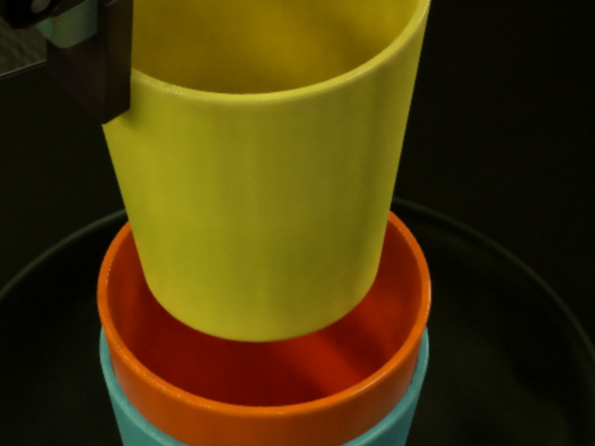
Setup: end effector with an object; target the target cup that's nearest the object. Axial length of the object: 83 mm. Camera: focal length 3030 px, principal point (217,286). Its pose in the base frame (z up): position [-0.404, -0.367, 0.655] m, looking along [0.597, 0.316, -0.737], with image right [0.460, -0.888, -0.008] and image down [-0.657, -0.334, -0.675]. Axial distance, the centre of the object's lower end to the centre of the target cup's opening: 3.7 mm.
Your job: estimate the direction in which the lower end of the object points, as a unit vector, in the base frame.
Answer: [-0.04, -0.05, -1.00]
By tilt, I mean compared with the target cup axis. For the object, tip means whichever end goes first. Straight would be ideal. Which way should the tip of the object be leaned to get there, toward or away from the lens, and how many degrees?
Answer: Away from the lens, 3°
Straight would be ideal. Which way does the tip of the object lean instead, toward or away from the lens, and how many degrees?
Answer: Toward the lens, 3°
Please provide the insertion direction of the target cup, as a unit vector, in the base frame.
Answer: [0.00, 0.00, -1.00]
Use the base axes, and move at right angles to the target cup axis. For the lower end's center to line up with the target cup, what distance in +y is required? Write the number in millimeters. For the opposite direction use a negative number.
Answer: -2.6
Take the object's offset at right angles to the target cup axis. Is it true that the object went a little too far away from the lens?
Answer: Yes
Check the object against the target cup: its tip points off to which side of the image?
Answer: Right
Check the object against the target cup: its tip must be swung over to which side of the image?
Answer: Left
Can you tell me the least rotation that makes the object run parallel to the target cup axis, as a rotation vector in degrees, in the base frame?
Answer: [3, -2, 0]
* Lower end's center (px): (261,262)
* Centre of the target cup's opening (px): (264,286)
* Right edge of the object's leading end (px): (378,260)
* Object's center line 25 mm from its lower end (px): (257,183)
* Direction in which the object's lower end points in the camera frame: [0.04, 0.72, 0.70]
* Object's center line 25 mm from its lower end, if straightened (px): (261,187)
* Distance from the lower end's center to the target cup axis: 4.4 mm
